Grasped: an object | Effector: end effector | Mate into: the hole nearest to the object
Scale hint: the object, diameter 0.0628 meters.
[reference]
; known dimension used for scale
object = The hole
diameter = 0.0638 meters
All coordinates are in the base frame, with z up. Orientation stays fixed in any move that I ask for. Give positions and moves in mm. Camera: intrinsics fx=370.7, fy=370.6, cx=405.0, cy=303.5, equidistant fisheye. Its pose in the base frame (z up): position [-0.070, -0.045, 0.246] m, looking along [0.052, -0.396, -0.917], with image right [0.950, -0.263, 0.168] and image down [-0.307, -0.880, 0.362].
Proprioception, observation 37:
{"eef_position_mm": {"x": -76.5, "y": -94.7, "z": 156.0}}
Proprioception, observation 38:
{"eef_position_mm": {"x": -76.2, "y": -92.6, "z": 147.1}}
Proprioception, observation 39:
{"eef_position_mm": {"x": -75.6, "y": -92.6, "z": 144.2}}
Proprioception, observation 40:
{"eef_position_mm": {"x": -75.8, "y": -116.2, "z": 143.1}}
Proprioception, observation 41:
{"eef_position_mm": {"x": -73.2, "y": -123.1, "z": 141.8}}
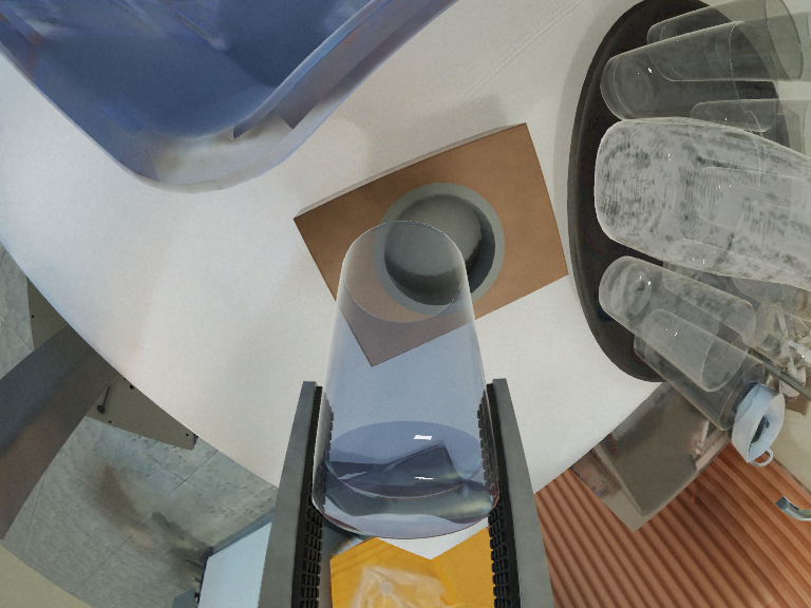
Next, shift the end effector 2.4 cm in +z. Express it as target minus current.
{"x": 0.0, "y": 0.0, "z": 24.0}
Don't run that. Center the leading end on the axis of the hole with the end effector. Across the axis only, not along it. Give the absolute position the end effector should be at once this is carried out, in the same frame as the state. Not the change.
{"x": -48.0, "y": -121.5, "z": 141.8}
